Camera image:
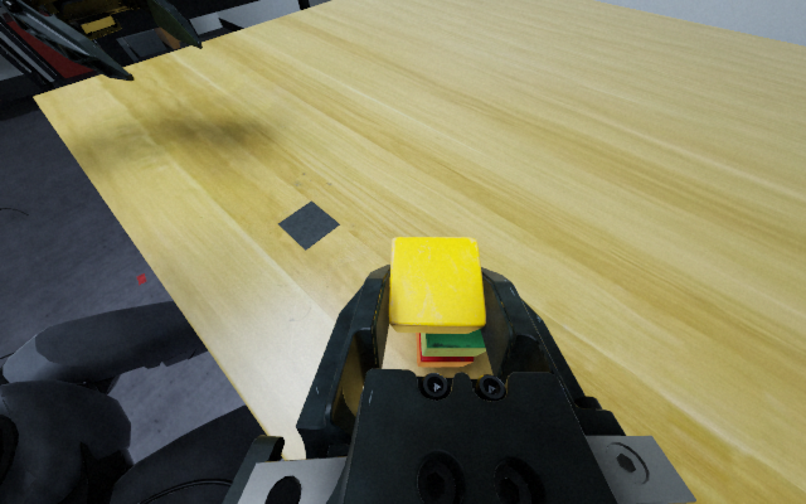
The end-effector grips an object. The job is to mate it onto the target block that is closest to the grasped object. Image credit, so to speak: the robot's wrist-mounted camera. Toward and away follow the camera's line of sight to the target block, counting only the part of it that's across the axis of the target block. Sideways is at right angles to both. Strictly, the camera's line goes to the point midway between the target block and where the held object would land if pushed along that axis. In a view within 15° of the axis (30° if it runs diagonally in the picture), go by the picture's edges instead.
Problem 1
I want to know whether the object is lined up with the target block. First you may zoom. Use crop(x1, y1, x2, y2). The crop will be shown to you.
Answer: crop(330, 190, 570, 430)
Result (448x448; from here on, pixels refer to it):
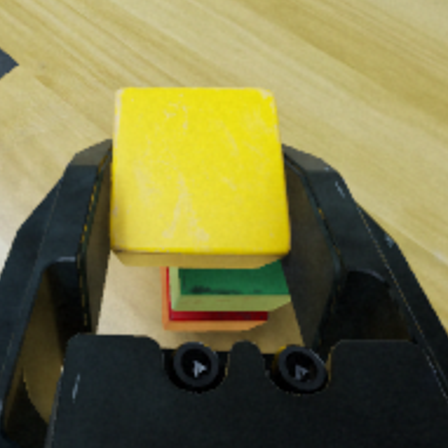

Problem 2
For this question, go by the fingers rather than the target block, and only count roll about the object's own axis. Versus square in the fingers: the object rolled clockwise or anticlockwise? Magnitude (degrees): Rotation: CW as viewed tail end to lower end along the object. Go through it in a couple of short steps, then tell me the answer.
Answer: Across its lower end, its midline runs from [123, 200] to [251, 201]
Square in the fingers, that would run from [123, 198] to [251, 202]
So it's rolled about 1° anticlockwise
Answer: anticlockwise, 1°

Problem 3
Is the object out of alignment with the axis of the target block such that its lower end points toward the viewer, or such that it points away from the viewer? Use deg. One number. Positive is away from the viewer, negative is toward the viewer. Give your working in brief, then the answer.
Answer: Lower end at [187, 200]
30 mm back along its center line: [194, 175]
If it were straight, that would be at [199, 160]
The difference has a component of 15.5 px toward the viewer
At about 3.57 px/mm, that's 15.5 / 3.57 = 4.3 mm
Its tail end leans asin(4.3 / 30) = 8° that way, so its lower end points away from the viewer
Answer: 8
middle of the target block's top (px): [236, 231]
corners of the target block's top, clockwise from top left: [174, 176], [284, 176], [306, 295], [180, 295]
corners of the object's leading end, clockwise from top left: [125, 140], [246, 140], [257, 269], [121, 267]
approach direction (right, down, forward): [-0.01, 0.51, 0.86]
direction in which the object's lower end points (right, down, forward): [0.04, 0.39, 0.92]
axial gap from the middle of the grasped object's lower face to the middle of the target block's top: 16.2 mm
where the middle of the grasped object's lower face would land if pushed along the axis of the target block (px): [182, 217]
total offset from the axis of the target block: 18.8 mm
